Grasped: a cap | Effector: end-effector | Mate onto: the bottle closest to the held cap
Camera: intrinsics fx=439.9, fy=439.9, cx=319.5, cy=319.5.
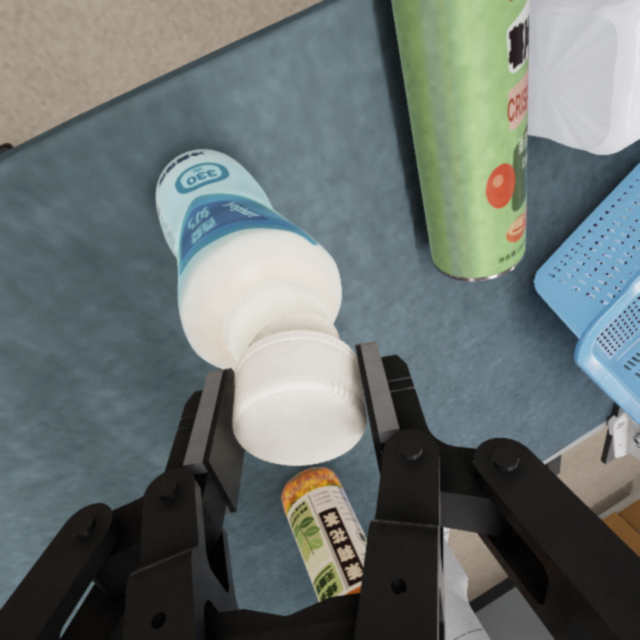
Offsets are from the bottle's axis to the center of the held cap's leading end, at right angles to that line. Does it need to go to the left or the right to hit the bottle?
right
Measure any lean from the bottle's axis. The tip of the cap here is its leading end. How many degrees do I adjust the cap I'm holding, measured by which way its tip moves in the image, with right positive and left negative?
-19°
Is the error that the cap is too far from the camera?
No
